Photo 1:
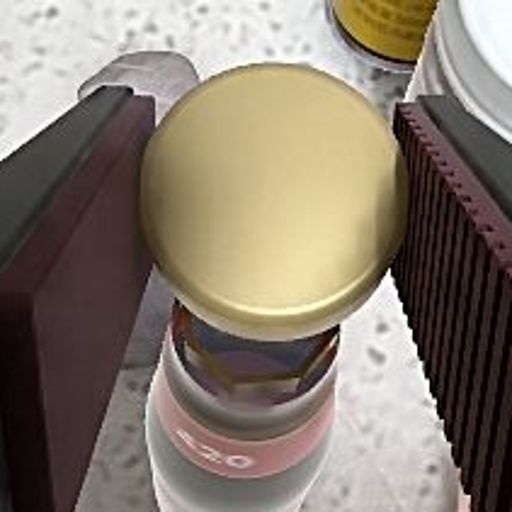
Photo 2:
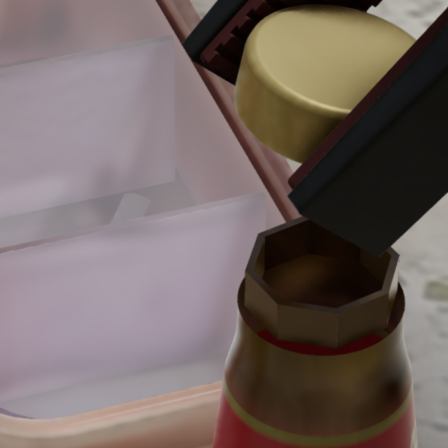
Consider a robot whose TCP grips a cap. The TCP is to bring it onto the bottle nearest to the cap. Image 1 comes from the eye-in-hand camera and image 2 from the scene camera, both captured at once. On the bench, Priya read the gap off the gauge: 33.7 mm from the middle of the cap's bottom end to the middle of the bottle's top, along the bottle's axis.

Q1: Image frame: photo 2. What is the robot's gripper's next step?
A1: Swing the cap's tail end 10° to the left, pivoting on its lower end. Then guide it straight on.
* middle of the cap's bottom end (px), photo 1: (273, 217)
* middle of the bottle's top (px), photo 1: (259, 307)
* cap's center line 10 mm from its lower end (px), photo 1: (274, 192)
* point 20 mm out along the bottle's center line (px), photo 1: (267, 259)
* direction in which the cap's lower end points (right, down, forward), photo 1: [-0.03, 0.15, 0.99]
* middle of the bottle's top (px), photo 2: (322, 262)
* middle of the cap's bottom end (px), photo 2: (328, 113)
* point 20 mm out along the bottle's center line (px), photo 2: (326, 175)
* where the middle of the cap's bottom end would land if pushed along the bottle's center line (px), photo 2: (322, 263)
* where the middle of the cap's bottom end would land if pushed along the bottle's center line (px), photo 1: (258, 306)
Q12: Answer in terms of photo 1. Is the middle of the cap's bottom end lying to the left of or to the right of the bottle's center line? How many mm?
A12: left, 0.3 mm
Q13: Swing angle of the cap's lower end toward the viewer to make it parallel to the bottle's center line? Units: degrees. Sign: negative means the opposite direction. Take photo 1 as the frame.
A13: 9
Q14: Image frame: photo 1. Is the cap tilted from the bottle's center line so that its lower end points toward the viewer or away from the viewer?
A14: away
